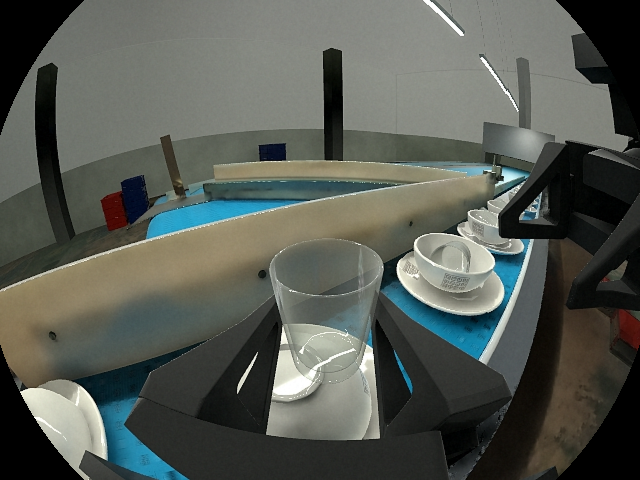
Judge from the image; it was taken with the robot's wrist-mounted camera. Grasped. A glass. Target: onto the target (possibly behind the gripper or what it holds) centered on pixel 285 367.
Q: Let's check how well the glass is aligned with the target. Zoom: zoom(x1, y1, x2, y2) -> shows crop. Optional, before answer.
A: zoom(180, 200, 430, 450)
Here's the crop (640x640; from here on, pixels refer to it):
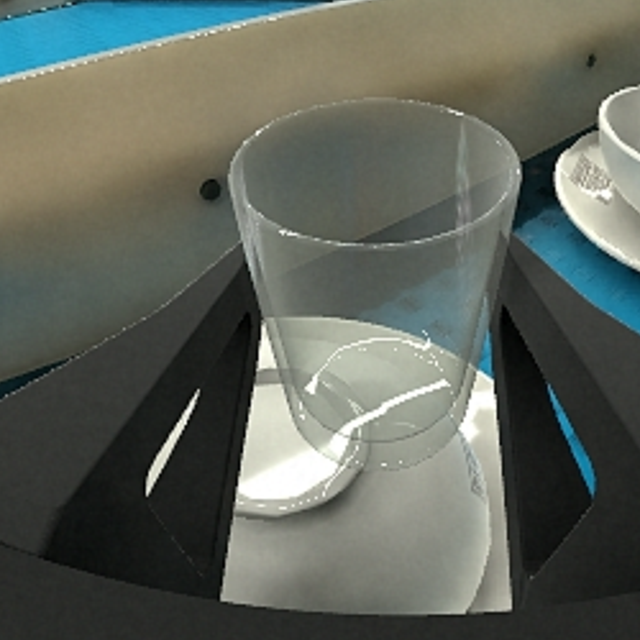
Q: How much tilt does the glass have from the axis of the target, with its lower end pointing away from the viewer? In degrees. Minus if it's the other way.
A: 0
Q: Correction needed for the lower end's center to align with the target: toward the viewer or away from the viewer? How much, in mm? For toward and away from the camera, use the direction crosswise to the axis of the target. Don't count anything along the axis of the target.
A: toward, 3.4 mm
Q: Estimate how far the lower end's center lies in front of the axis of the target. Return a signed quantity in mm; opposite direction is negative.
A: -3.4
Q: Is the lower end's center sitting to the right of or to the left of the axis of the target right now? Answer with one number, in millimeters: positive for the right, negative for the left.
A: 25.3
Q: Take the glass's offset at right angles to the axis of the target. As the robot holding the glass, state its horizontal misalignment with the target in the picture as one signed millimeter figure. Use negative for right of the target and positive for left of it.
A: -25.3 mm
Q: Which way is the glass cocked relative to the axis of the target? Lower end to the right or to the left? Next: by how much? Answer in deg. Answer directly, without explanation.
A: right, 1 degree
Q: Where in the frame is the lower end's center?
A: [378, 403]
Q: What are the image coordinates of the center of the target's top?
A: [270, 429]
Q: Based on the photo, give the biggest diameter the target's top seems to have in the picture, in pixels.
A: 197 px
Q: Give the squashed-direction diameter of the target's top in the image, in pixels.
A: 158 px
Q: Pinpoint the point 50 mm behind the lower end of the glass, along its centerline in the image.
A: [376, 237]
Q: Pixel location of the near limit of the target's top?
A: [273, 517]
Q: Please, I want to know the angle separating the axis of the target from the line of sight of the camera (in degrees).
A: 34 degrees
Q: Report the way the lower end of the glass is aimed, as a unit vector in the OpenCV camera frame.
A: [0.03, 0.91, 0.42]
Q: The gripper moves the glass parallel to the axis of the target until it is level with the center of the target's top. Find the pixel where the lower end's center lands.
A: [378, 409]
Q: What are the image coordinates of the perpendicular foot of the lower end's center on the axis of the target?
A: [269, 423]
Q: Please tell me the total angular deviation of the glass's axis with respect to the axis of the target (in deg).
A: 1 degree
